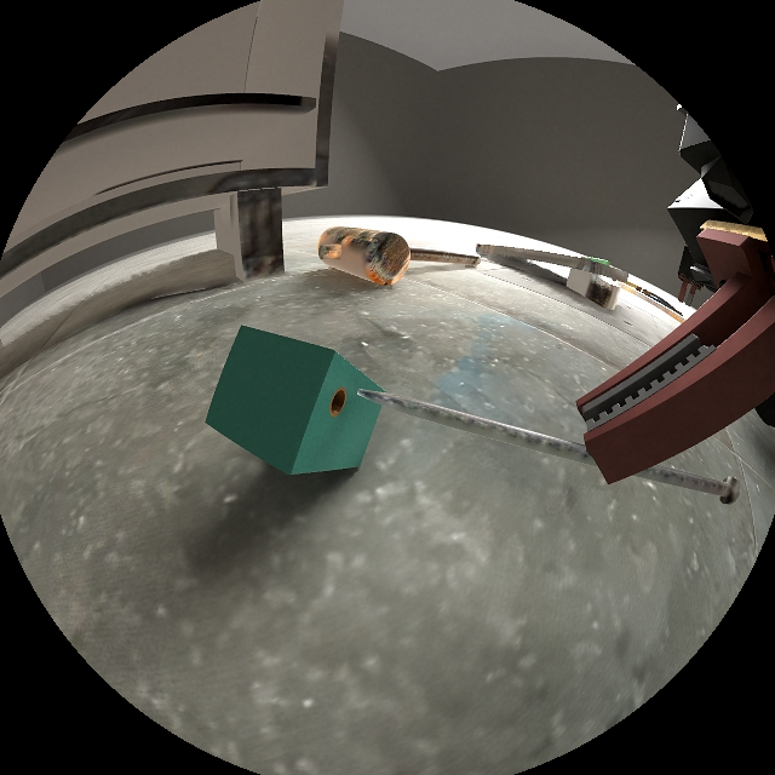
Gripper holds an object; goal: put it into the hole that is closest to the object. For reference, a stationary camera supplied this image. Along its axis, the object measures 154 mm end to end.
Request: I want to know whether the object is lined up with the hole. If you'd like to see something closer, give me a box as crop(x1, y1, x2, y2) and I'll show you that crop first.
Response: crop(290, 340, 440, 490)
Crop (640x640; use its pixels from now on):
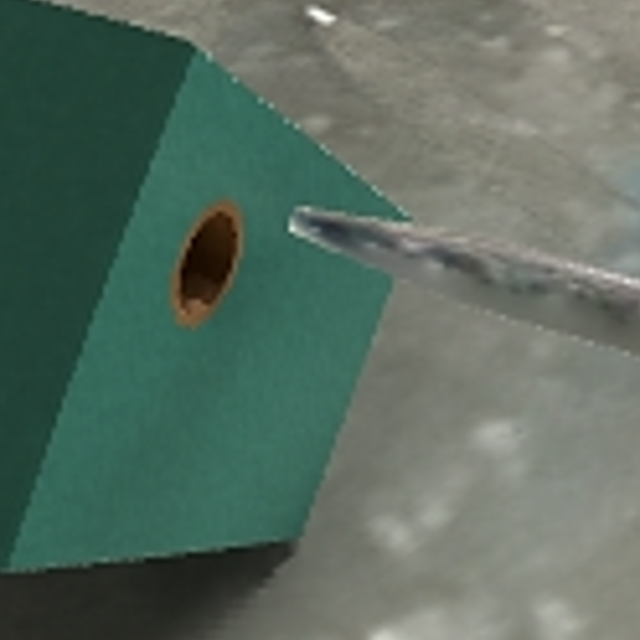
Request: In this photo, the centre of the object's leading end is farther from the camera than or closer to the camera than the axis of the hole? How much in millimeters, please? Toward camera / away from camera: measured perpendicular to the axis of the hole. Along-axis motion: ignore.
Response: farther, 8 mm
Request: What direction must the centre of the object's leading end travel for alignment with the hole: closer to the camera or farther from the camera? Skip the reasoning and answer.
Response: closer
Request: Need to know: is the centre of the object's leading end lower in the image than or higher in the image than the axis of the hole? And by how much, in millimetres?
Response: higher, 5 mm
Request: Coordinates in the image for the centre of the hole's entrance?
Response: [208, 264]
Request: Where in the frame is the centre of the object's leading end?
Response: [295, 220]
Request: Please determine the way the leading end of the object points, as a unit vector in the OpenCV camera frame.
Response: [-0.92, -0.25, 0.31]
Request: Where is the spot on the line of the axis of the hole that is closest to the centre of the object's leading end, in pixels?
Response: [226, 270]
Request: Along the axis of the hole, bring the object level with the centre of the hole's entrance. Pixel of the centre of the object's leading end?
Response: [278, 214]
